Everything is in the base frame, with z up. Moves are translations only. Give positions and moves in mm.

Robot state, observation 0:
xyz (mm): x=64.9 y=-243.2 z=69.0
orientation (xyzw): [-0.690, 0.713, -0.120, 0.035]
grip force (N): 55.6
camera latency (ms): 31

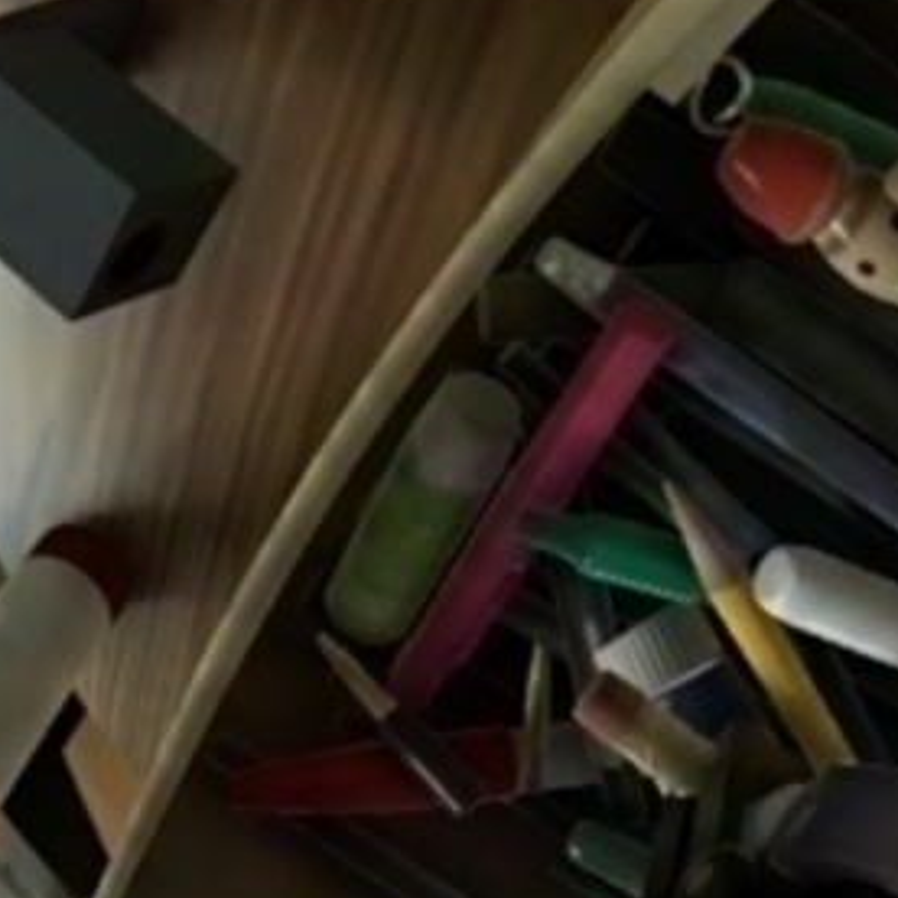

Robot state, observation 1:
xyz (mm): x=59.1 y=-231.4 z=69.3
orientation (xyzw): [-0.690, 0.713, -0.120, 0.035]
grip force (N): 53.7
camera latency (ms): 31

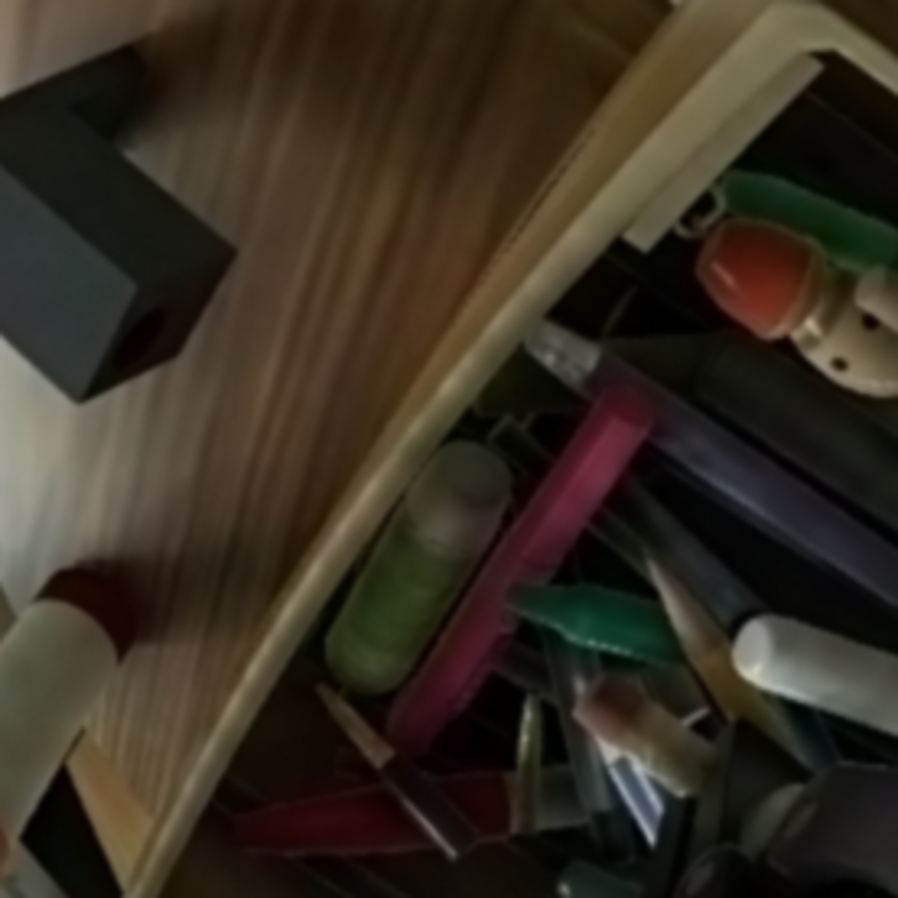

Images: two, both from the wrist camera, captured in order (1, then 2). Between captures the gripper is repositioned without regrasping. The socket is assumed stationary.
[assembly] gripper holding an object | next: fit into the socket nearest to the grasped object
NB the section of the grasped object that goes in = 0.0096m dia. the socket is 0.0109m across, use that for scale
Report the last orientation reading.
[-0.690, 0.713, -0.120, 0.035]

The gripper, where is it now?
x=59.1 y=-231.4 z=69.3

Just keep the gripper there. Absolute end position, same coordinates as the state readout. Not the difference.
x=59.1 y=-231.4 z=69.3

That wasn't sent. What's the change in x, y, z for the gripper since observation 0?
x=-5.8 y=11.8 z=0.3
